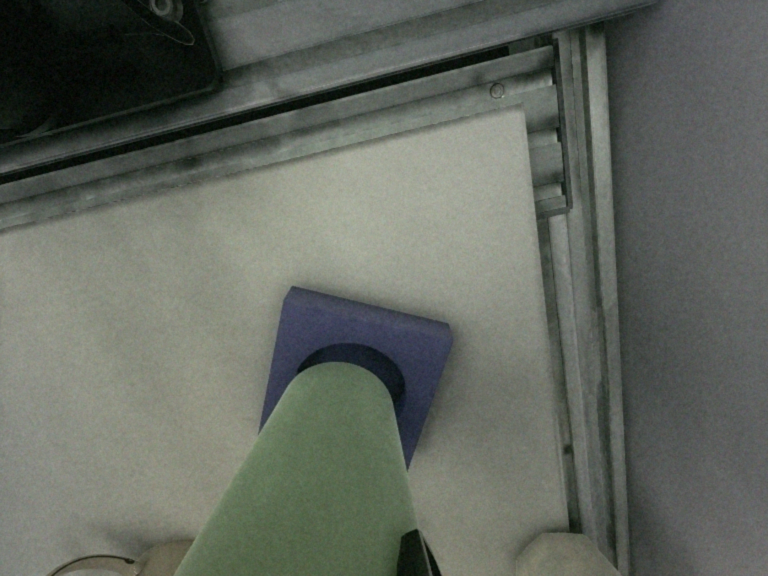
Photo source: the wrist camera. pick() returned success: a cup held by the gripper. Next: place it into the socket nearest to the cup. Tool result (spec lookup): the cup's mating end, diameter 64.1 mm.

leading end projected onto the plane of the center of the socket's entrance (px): (341,389)
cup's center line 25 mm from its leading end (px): (332,438)
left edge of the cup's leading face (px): (284,400)
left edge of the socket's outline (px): (292,385)
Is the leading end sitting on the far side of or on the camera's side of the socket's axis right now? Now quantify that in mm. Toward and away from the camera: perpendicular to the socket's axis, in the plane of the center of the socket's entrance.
2 mm to the camera's side
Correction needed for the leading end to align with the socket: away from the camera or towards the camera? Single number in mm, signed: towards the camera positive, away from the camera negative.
-2
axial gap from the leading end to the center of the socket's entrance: 18 mm
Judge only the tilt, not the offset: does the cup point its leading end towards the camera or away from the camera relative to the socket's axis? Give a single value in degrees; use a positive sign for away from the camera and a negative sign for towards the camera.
0
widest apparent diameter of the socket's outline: 114 px
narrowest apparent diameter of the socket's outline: 97 px
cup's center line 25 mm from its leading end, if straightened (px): (332,438)
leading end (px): (338,408)
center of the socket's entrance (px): (349,393)
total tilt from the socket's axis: 0°
